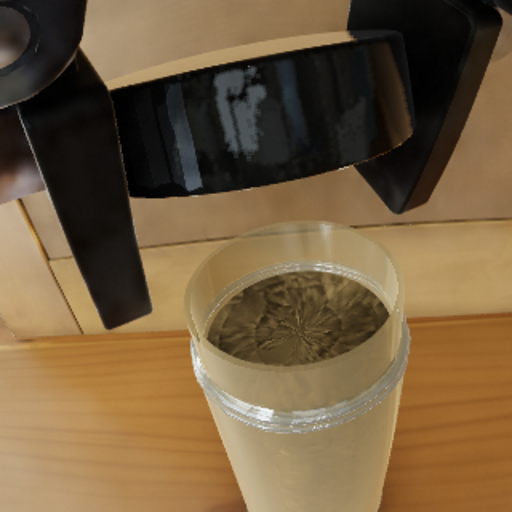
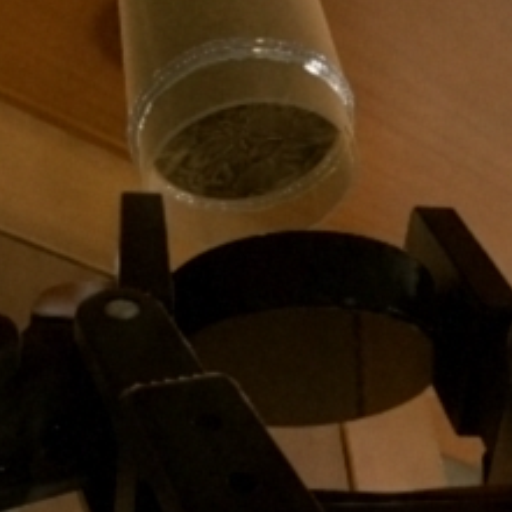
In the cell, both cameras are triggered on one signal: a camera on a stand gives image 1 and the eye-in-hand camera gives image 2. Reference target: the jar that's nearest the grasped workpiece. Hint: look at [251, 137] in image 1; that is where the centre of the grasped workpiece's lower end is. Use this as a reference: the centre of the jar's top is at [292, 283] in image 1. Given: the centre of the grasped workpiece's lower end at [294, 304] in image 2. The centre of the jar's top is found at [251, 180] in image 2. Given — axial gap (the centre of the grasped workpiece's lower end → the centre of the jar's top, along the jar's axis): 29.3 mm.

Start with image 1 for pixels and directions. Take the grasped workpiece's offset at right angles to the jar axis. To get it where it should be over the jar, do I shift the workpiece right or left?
right
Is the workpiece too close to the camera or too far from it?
Too close
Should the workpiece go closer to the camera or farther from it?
Farther
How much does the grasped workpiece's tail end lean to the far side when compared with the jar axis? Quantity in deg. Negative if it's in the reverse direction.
+10
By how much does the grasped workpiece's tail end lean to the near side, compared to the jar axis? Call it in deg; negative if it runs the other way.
-10
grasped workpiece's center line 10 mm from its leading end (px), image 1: [235, 68]
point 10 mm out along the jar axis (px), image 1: [285, 237]
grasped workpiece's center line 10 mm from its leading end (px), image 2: [298, 360]
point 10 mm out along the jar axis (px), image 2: [259, 220]
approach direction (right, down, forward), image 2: [-0.09, -0.72, 0.69]
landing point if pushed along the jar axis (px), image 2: [266, 176]
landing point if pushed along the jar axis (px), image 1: [282, 292]
